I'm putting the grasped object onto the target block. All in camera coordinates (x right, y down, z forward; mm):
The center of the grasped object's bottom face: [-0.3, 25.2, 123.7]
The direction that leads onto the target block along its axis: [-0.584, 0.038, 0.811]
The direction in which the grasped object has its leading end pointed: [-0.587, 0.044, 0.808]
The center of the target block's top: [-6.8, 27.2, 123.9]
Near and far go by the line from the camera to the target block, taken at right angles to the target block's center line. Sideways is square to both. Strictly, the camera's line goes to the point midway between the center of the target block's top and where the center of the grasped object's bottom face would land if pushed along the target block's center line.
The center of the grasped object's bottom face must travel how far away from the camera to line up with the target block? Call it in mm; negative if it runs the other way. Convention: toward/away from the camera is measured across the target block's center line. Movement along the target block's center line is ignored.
-4.4

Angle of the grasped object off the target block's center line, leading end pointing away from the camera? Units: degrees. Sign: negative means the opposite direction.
0

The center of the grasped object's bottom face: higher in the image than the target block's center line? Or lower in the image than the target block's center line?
higher
